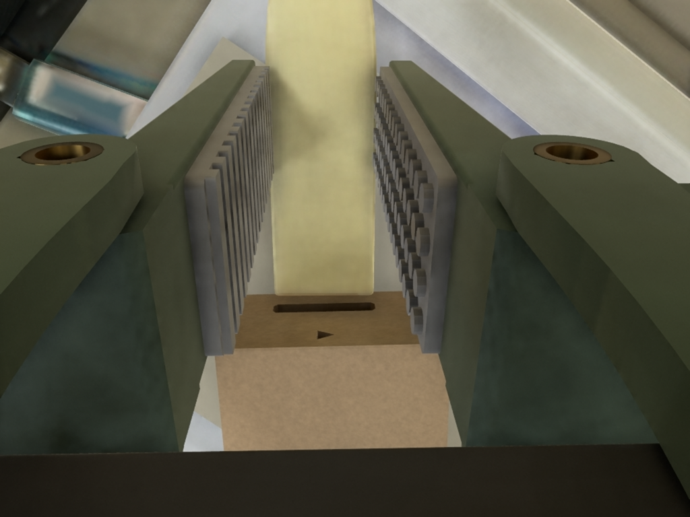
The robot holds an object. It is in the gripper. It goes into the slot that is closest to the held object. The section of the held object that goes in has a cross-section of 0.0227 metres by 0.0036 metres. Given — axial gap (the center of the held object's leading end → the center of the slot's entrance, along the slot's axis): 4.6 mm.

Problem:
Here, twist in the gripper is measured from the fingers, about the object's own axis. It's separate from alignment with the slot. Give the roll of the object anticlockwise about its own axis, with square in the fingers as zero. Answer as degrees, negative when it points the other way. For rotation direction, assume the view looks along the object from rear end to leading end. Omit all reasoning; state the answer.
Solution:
0.8
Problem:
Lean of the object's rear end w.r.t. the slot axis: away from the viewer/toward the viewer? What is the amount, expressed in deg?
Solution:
3.1° away
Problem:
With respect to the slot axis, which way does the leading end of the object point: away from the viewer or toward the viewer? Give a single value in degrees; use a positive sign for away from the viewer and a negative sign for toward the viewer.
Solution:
-3.1
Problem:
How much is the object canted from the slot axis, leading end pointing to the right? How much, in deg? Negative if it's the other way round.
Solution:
-1.1
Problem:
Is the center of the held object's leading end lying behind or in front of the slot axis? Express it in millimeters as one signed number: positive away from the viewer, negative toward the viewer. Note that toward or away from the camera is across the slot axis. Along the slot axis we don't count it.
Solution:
-3.2
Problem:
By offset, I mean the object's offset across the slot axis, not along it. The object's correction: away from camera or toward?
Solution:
Away from the camera.
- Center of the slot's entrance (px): [324, 307]
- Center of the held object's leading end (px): [324, 294]
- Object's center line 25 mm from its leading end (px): [323, 185]
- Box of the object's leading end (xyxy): [274, 291, 373, 297]
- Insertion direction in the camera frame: [0.02, 0.95, 0.31]
